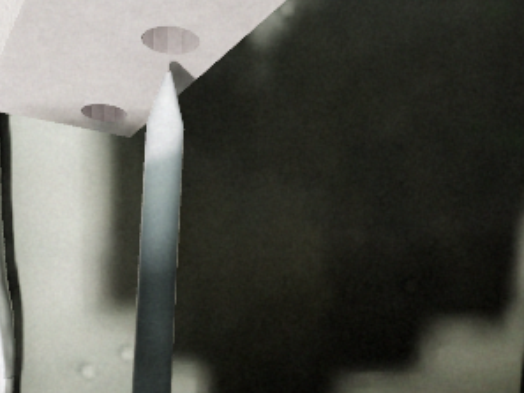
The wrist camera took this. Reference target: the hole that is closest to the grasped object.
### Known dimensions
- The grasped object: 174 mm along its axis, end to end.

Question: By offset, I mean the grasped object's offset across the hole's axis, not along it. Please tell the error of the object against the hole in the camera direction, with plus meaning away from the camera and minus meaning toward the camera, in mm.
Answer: +4 mm
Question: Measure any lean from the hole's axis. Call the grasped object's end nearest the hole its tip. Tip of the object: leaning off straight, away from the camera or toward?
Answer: Away
